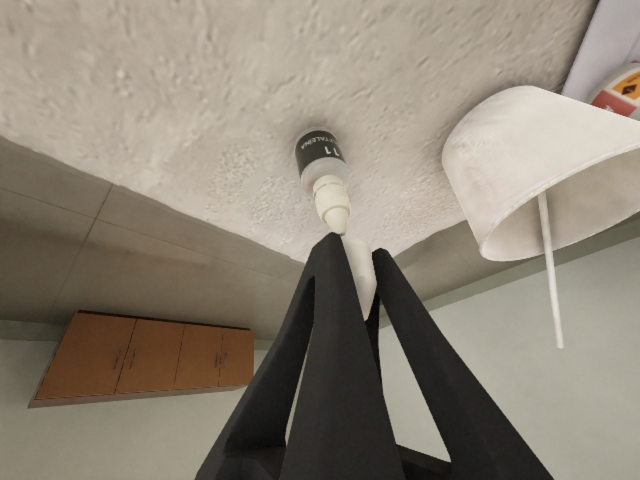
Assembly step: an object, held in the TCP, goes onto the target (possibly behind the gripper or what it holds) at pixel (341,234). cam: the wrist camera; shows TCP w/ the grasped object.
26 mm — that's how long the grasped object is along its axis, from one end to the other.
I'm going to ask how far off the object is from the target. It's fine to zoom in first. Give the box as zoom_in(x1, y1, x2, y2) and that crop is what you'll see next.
zoom_in(300, 210, 400, 310)
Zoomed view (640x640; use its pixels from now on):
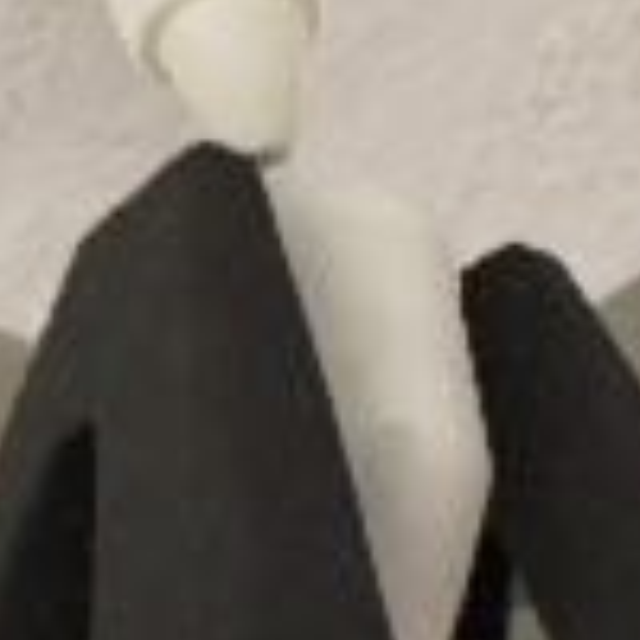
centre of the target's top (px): [266, 158]
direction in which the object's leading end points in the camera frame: [-0.05, -0.82, 0.56]
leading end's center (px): [287, 264]
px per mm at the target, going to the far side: 10.0
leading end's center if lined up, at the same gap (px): [281, 214]

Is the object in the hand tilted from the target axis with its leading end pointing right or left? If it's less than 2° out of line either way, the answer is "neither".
right

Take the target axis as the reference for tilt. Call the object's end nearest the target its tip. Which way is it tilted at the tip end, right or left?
right
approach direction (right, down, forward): [-0.15, -0.80, 0.58]
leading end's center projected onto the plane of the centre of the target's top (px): [273, 209]

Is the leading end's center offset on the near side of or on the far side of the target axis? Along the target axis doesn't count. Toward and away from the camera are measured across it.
far side

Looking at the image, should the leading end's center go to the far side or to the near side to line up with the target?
near side

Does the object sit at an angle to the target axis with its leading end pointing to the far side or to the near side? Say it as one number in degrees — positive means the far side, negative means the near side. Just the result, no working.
0
